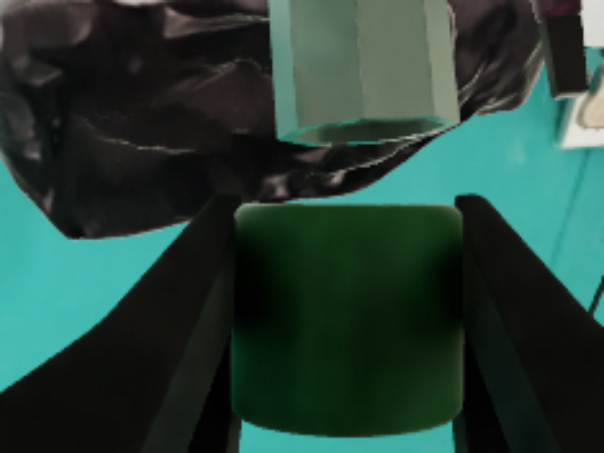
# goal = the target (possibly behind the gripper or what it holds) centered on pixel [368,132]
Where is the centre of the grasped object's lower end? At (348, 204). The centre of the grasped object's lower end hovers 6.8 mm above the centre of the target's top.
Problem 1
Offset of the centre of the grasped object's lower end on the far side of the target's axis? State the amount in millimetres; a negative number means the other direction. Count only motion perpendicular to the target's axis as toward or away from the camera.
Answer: 3
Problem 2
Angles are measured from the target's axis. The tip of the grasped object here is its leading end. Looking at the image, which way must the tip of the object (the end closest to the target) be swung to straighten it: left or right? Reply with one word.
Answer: left
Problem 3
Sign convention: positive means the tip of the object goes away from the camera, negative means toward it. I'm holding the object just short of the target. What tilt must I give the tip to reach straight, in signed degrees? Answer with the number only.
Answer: 4
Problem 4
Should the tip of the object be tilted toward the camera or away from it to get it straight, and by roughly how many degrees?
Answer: Away from the camera, 4°
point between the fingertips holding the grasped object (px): (348, 237)
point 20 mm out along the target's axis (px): (385, 333)
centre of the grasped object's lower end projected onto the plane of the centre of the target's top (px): (343, 137)
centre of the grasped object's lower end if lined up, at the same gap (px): (374, 200)
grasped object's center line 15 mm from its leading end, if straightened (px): (360, 352)
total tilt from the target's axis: 7°
